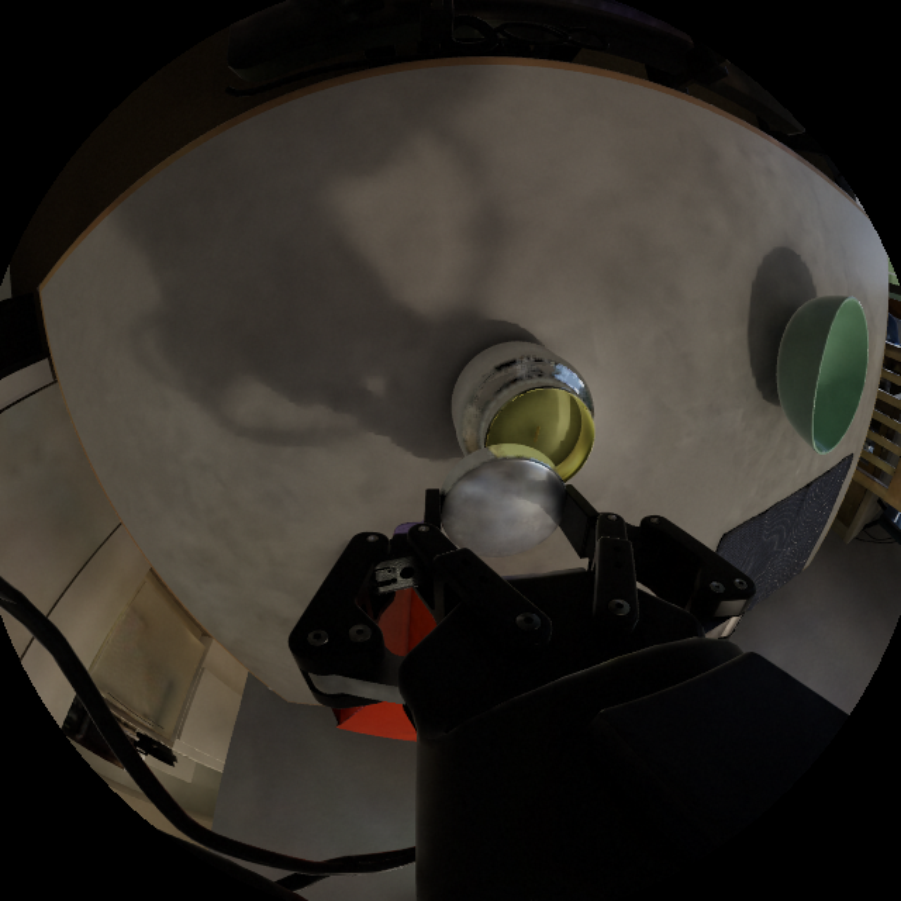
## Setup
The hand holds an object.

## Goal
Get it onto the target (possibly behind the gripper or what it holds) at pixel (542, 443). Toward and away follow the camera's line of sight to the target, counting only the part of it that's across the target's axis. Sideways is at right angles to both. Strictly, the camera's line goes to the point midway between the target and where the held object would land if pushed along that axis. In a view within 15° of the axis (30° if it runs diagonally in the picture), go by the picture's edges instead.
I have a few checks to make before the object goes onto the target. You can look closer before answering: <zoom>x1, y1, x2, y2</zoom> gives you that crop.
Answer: <zoom>310, 350, 630, 670</zoom>
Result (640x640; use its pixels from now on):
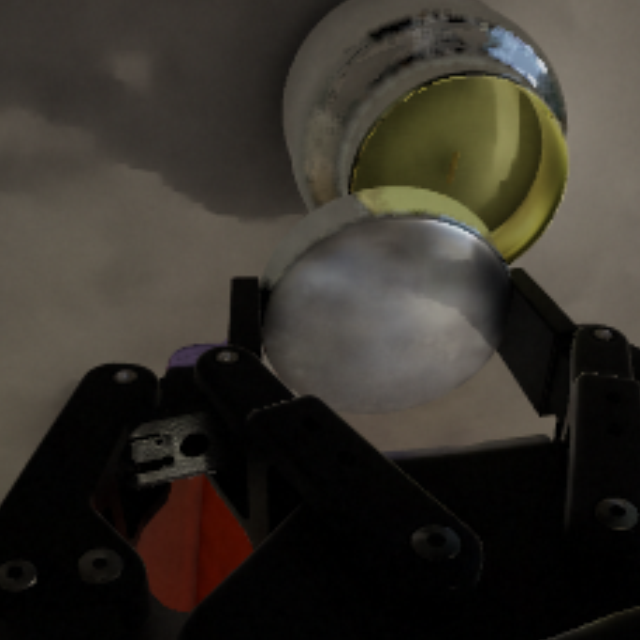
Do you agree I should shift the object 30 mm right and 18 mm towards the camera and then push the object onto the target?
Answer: Yes. It's already straight, so go ahead.
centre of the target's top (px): (464, 186)
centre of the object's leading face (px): (382, 295)
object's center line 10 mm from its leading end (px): (389, 320)
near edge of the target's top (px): (420, 83)
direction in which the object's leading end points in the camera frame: [-0.05, -0.48, 0.88]
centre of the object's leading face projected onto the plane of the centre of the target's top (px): (381, 292)
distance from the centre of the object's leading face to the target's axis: 35 mm
